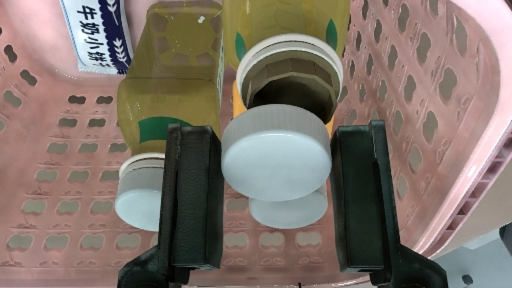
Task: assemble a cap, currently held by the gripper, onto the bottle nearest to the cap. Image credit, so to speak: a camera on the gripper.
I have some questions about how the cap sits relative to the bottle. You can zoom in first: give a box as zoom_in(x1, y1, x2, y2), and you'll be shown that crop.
zoom_in(190, 0, 390, 200)
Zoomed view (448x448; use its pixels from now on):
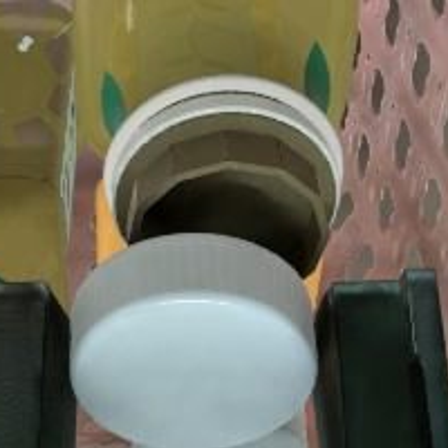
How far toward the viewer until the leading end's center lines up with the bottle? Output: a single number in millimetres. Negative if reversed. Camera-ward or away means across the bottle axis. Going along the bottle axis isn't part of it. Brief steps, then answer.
Leading end at (191, 322), bottle at (228, 242)
Gap along the axis ≈ 11.1 mm
Pushed straight on, it lands at (188, 273)
Its miss has a component of 28.4 px away from the viewer
Scale that way ≈ 4.31 px/mm
Offset = 28.4 / 4.31 = 6.6 mm
Answer: 6.6
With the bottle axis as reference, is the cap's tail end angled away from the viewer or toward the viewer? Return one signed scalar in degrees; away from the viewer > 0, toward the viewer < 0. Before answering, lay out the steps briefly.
If it were straight, the cap would be seen about 48° from end-on
It's seen about 47° from end-on
Its tail end leans 48 - 47 = 1° toward the viewer, so its leading end points away from the viewer
Answer: -1
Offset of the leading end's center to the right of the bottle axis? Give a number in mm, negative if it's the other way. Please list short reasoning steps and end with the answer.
Leading end at (191, 322), bottle at (228, 242)
Gap along the axis ≈ 11.1 mm
Pushed straight on, it lands at (188, 273)
Its miss has a component of 41.7 px to the left
Scale that way ≈ 5.98 px/mm
Offset = 41.7 / 5.98 = 7.0 mm
Answer: -7.0
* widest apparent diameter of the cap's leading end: 241 px
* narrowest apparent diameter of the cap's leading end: 164 px
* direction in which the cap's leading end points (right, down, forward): [0.01, -0.73, 0.68]
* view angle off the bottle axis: 43 degrees
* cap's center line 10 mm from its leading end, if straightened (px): (193, 370)
